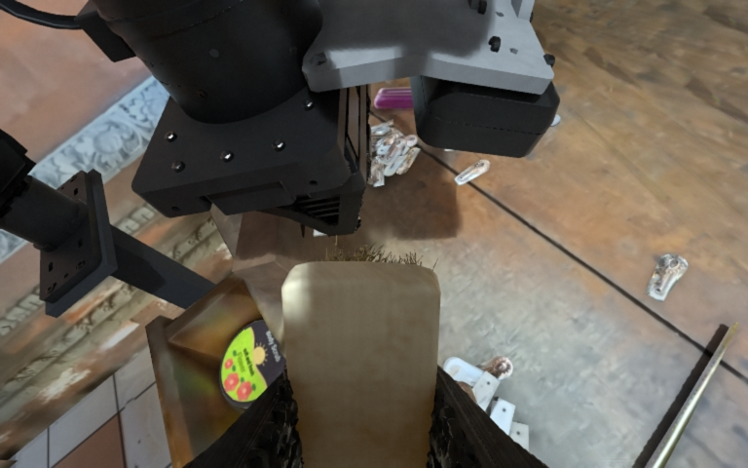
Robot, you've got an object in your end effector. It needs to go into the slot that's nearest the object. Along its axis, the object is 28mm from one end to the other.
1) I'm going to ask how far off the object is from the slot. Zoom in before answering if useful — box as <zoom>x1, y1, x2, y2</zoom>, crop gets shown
<zoom>260, 170, 360, 270</zoom>
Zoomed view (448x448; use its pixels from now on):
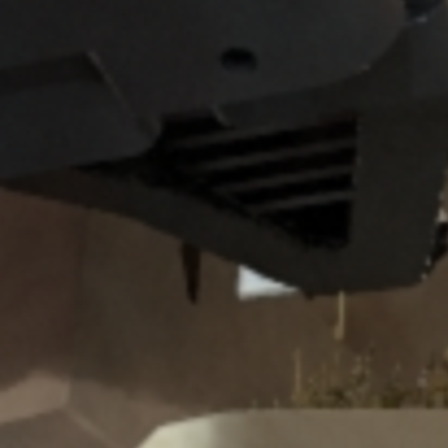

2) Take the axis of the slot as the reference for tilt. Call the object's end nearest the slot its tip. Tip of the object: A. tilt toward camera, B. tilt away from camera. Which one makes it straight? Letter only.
B

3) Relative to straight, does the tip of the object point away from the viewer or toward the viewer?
toward

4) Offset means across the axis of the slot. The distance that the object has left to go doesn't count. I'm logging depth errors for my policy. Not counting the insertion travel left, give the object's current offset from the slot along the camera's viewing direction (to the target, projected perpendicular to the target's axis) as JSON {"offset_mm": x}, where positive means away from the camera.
{"offset_mm": -8.3}

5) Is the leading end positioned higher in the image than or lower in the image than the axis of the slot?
lower

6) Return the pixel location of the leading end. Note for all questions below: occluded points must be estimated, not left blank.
[240, 269]

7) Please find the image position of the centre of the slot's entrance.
[190, 252]

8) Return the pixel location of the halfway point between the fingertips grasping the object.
[374, 241]

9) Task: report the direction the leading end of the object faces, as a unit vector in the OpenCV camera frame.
[-0.96, 0.19, 0.20]

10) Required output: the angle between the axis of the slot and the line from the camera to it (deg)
63°

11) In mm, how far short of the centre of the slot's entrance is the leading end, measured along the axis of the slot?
10.3 mm

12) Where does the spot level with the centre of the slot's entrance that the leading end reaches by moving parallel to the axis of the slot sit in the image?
[170, 287]
